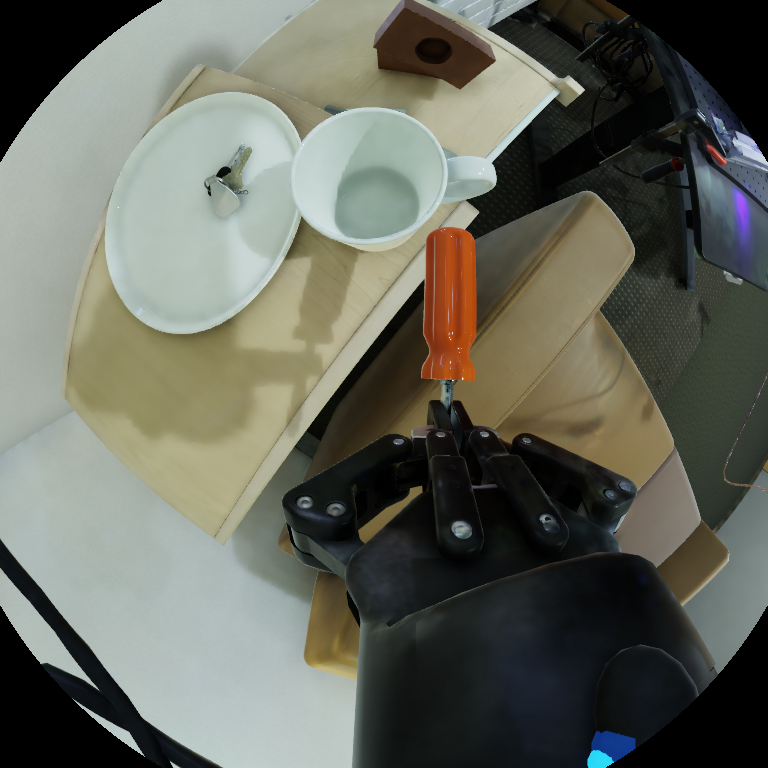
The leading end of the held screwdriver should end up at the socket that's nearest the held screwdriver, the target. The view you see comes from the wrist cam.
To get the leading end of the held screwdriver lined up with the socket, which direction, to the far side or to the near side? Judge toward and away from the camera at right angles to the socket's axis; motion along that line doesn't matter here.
Near side
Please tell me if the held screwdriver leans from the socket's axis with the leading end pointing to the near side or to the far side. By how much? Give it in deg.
0°
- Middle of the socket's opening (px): (433, 51)
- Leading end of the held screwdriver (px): (450, 234)
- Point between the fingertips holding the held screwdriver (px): (443, 415)
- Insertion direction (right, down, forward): [0.04, -1.00, -0.01]
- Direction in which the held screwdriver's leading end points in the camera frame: [0.05, -1.00, -0.02]
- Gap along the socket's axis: 205.1 mm
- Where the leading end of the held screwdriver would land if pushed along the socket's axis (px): (437, 58)
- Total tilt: 0°
